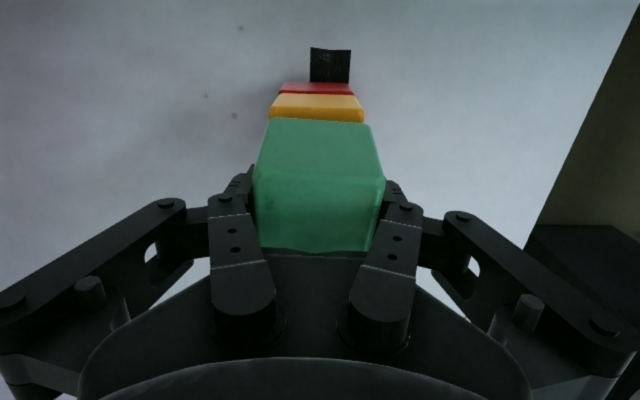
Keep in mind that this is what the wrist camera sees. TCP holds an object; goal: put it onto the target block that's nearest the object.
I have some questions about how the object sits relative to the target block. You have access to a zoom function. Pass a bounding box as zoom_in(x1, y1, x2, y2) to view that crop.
zoom_in(240, 80, 410, 250)
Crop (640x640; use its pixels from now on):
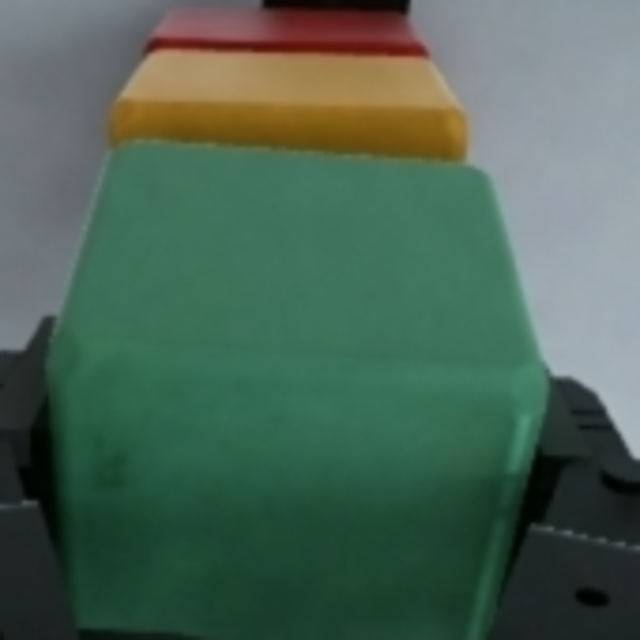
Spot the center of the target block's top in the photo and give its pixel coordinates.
[285, 283]
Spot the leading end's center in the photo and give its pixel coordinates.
[289, 311]
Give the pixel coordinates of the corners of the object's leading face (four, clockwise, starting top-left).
[110, 132], [493, 160], [437, 459], [117, 439]
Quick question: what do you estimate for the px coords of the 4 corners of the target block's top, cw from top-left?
[107, 105], [470, 114], [441, 439], [121, 432]
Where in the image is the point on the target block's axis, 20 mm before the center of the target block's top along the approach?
[284, 335]
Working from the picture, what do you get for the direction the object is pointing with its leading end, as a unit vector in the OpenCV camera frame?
[0.00, -0.62, 0.78]
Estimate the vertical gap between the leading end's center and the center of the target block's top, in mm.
5.9 mm
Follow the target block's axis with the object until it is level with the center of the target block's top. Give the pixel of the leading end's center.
[289, 297]
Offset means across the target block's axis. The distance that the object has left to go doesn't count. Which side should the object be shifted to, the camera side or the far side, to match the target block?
The camera side, 2.0 mm.
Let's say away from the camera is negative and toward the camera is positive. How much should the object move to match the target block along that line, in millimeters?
+2.0 mm
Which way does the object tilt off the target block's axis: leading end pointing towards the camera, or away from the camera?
towards
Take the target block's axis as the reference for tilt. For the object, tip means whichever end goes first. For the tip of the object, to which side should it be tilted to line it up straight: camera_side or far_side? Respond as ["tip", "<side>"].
["tip", "far_side"]
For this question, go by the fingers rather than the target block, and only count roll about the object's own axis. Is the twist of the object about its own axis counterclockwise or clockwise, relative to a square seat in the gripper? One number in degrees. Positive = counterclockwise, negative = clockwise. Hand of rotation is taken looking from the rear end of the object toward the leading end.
-1.7
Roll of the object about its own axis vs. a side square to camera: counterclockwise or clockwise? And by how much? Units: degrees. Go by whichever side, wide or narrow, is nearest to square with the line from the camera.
clockwise, 3.0°
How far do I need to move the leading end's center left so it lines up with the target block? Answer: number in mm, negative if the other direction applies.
0.6
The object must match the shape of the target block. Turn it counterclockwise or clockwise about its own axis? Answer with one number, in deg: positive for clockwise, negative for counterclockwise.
-2.8
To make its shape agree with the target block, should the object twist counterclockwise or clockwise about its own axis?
counterclockwise
